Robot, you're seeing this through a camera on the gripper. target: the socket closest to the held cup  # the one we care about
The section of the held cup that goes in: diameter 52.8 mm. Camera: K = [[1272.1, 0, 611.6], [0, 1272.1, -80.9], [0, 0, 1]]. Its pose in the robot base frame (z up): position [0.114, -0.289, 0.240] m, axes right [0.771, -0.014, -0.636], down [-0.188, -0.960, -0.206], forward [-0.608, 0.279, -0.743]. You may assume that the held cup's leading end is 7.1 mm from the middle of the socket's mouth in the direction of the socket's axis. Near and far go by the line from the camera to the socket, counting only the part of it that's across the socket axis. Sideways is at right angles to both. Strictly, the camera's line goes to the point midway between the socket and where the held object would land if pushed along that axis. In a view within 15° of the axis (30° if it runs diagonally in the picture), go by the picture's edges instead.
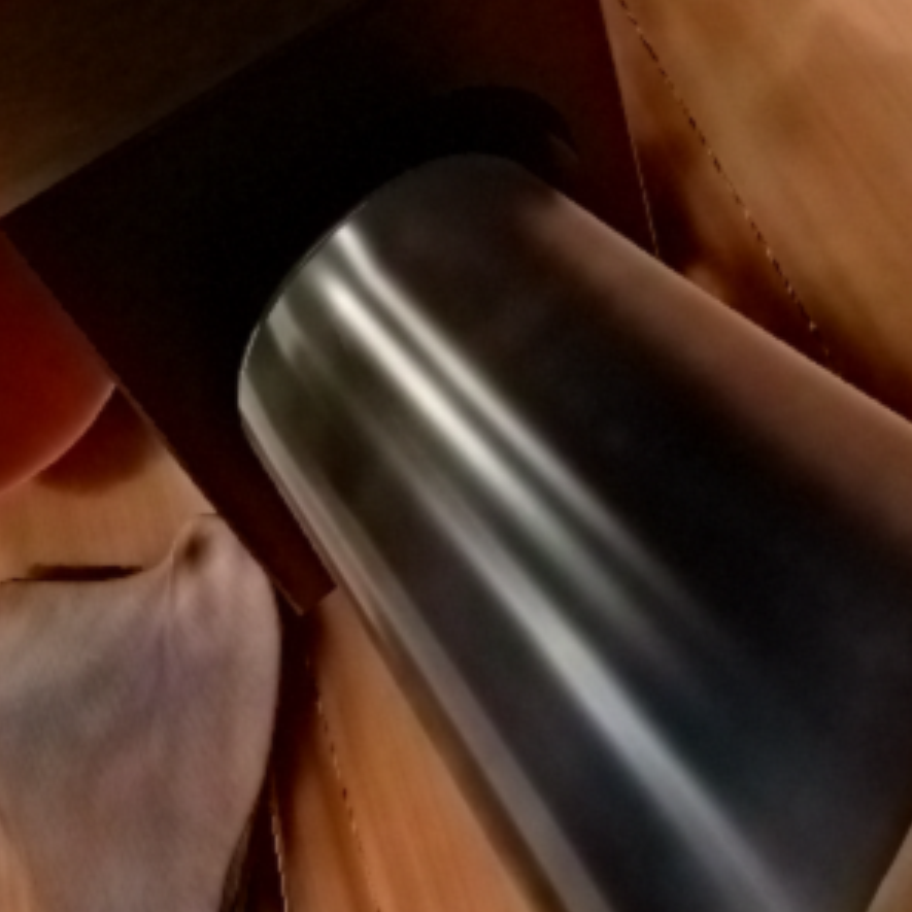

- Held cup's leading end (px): (390, 295)
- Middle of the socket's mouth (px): (427, 248)
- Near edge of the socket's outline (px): (348, 147)
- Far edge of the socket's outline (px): (491, 329)
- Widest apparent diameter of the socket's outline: 393 px
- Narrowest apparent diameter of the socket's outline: 230 px
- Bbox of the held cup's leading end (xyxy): [231, 146, 523, 442]
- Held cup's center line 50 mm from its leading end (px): (658, 578)
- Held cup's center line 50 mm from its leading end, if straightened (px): (625, 590)
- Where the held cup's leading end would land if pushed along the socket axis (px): (364, 263)

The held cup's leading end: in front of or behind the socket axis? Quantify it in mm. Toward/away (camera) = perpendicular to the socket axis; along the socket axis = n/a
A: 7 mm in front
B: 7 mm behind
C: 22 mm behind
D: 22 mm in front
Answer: A

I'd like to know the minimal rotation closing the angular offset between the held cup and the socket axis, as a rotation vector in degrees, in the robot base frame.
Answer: [-5, -6, 0]

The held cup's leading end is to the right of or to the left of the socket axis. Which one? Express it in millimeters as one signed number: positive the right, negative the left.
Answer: -8

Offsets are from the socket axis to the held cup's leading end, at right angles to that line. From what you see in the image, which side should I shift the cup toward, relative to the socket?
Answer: The right

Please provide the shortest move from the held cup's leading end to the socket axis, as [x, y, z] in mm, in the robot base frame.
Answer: [1.6, 2.0, -10.1]

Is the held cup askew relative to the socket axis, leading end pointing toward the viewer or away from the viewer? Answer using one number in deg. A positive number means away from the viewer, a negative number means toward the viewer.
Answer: -6

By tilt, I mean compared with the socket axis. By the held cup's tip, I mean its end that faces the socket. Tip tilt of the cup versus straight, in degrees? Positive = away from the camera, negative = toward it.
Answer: -6°

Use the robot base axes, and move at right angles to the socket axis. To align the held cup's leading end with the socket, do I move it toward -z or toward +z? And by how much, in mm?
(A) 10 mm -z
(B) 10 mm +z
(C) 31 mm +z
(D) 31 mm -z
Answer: A

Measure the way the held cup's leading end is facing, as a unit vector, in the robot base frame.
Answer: [-0.78, 0.61, 0.13]

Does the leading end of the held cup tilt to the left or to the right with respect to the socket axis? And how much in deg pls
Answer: Left, 4°

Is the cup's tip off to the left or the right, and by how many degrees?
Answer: The left, 4°
